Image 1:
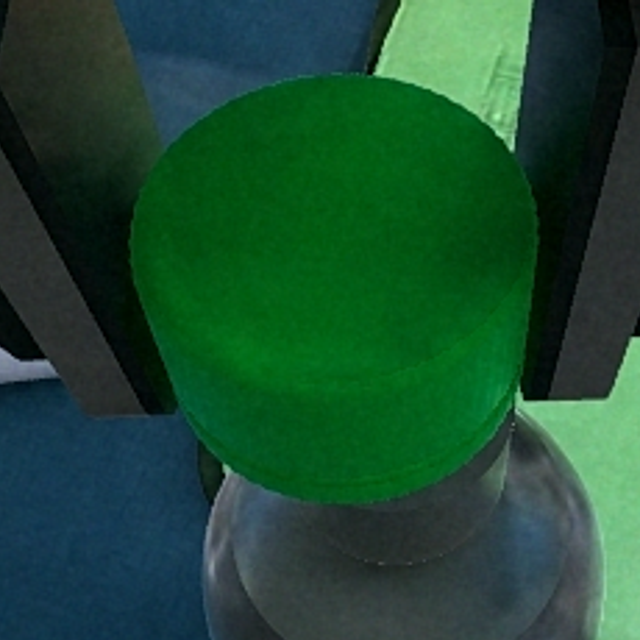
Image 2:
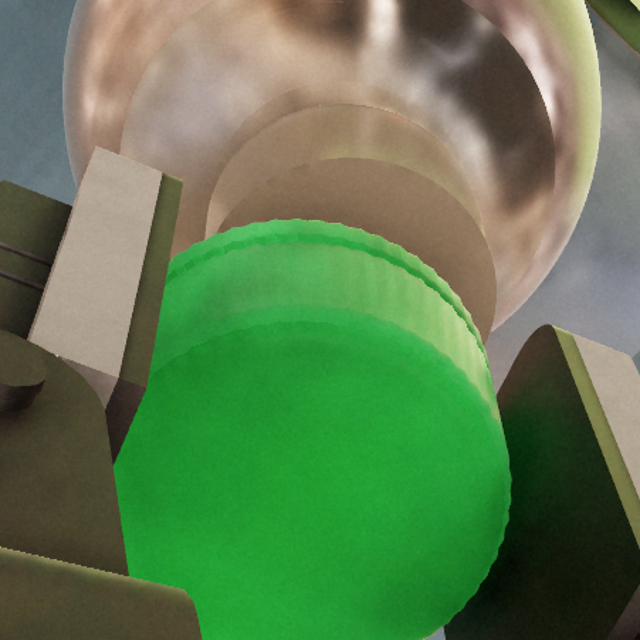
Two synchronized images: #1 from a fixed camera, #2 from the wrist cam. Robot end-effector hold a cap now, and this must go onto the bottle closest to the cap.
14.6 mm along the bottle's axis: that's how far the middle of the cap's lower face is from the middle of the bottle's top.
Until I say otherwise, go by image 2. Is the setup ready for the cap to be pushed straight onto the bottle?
No. Shift the cap 4.7 mm right and 1.8 mm closer to the camera. Then guide it straight on.
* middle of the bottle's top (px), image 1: [391, 397]
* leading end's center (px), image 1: [348, 350]
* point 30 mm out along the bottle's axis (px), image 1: [378, 191]
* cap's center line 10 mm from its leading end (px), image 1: [339, 277]
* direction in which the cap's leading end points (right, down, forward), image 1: [0.03, 0.43, 0.90]
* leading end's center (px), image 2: [295, 398]
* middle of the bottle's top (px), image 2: [348, 299]
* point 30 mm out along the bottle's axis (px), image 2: [363, 473]
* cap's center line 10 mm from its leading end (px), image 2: [297, 460]
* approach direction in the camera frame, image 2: [-0.03, -0.44, 0.90]
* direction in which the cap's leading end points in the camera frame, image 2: [-0.05, -0.43, 0.90]
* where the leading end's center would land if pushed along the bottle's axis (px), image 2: [294, 321]
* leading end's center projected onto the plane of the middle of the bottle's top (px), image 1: [358, 430]

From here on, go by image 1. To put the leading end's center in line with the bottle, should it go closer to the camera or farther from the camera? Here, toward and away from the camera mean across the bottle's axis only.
farther

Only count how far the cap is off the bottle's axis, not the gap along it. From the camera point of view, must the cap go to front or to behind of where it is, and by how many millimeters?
To behind, 3.5 mm

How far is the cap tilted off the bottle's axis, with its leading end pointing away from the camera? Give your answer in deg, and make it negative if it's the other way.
-1
